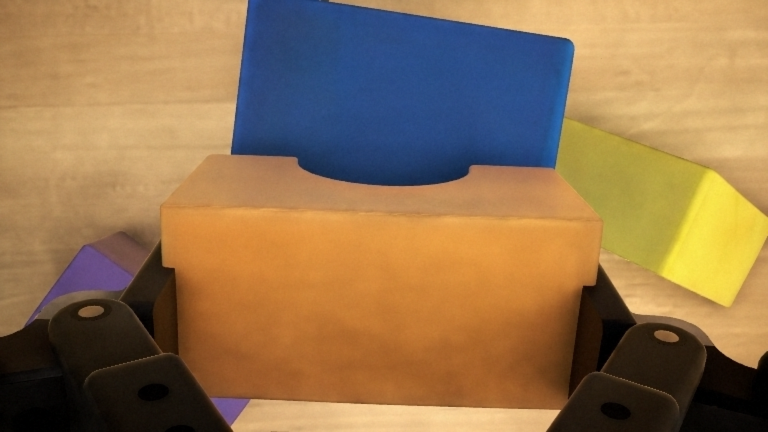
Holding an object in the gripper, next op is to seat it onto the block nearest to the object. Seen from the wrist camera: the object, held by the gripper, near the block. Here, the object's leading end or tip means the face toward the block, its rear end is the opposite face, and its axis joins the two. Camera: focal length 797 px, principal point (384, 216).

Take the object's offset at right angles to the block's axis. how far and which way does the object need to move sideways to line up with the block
3.4 mm right
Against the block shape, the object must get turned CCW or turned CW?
CW
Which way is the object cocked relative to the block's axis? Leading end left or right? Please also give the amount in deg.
Right, 1°
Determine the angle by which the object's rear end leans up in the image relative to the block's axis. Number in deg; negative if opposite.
-11
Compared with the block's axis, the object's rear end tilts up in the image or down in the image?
Down
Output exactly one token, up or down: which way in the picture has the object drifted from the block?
down
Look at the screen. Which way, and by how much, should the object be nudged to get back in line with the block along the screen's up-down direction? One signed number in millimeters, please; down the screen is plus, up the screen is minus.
-14.4 mm
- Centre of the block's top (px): (392, 173)
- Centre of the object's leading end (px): (378, 241)
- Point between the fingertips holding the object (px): (378, 262)
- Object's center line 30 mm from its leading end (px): (379, 293)
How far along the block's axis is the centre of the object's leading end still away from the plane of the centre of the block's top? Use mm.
Hard to tell when looking along the axis: roughly 7 to 27 mm. A side view would settle it.
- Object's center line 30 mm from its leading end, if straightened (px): (380, 265)
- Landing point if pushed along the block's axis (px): (377, 233)
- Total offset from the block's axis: 14.8 mm
